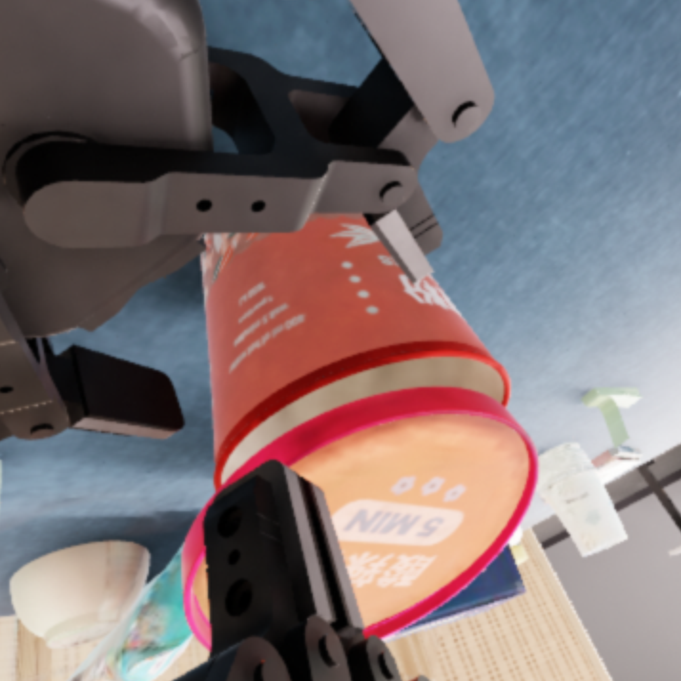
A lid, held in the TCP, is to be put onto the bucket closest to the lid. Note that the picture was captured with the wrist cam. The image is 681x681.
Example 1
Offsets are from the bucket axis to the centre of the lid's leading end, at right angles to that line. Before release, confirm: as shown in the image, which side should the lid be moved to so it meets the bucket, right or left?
Right
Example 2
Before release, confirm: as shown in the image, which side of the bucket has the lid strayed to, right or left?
Left
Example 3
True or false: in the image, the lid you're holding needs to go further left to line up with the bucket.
False
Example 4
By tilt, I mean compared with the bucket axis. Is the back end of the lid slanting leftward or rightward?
It slants rightward.
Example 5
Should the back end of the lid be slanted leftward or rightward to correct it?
It should be slanted leftward.
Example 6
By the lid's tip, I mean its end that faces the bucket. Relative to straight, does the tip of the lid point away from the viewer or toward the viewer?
away
